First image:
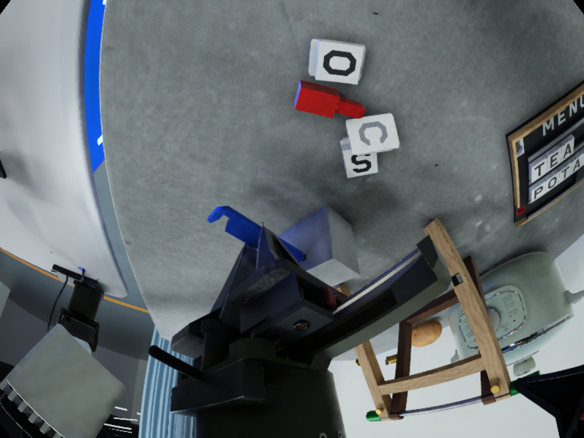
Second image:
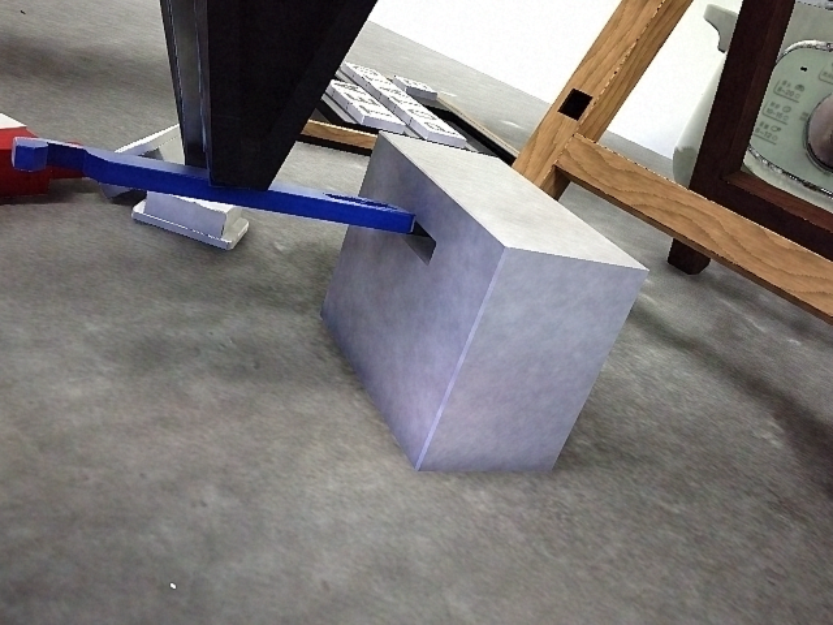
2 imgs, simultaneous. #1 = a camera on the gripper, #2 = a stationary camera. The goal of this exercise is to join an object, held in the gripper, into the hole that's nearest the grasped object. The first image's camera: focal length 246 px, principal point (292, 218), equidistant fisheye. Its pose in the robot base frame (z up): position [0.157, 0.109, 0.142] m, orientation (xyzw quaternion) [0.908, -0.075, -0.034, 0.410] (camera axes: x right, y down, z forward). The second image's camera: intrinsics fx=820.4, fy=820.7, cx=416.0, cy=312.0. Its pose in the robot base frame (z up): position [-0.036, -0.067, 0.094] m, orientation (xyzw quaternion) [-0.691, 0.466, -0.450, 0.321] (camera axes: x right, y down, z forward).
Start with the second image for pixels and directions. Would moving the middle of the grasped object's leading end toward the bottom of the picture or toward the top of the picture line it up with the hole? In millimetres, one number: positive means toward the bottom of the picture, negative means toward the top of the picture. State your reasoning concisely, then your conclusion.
Leading end at (404, 218), hole at (415, 236)
Gap along the axis ≈ 2.6 mm
Pushed straight in, it lands at (414, 220)
Its miss has a component of 15.7 px toward the top of the picture
Scale that way ≈ 4.6 px/mm
Offset = 15.7 / 4.6 = 3.4 mm
Answer: 3.4
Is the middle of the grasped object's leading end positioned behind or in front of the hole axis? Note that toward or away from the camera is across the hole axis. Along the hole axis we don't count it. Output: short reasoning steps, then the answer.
The second image: leading end at (404, 218), hole at (415, 236)
The first image: leading end at (298, 260), hole at (297, 260)
Let g be the gap along the axis, d the offset away from the second image's camera, and s the offset downward in the second image
s ≈ -3.4 mm
In the second image it looks 3.1 mm out along the axis: 0.87 g + 0.49 d + 0.01 s = 3.1
In the first image it looks 0.0 mm across the axis (down is positive): -0.89 d - 0.46 s = 0.0
Solving: g = 2.6 mm, d = 1.8 mm
Answer: Behind
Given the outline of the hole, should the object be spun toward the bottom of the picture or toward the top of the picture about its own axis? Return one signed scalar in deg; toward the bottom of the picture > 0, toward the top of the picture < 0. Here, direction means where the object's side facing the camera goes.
12
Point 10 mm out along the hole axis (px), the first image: (289, 255)
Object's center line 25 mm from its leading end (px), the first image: (274, 247)
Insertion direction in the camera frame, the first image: [0.70, 0.48, 0.54]
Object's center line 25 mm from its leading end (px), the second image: (296, 200)
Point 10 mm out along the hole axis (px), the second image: (375, 230)
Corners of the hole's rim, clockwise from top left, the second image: (404, 208), (436, 242), (427, 266), (396, 231)
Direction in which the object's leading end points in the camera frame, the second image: [0.86, 0.10, 0.50]
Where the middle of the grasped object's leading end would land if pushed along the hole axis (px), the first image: (300, 262)
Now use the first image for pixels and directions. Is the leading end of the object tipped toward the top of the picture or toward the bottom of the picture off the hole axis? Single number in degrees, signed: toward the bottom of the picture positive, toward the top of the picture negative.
0
